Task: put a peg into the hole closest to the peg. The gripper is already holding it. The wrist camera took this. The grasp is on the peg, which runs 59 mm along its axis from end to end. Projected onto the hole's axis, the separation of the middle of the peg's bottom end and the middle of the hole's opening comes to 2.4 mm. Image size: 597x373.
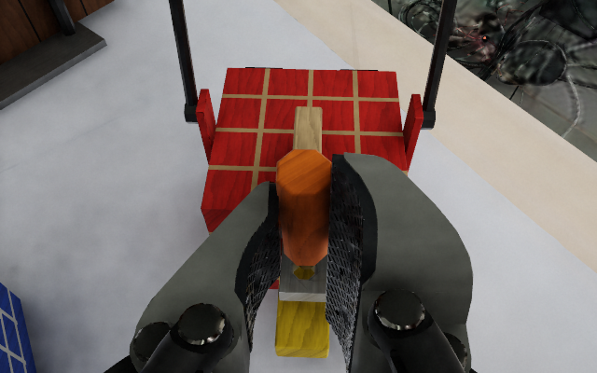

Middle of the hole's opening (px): (304, 268)
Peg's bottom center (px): (306, 264)
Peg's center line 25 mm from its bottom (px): (305, 233)
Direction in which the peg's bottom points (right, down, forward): [0.02, 0.51, 0.86]
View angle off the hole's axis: 26°
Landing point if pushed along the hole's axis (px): (306, 268)
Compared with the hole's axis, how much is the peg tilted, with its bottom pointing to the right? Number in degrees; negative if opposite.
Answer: +1
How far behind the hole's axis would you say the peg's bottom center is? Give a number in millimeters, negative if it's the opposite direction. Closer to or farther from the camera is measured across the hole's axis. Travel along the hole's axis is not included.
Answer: 0
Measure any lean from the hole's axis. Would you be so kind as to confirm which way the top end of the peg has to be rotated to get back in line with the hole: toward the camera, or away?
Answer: Away
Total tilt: 5°
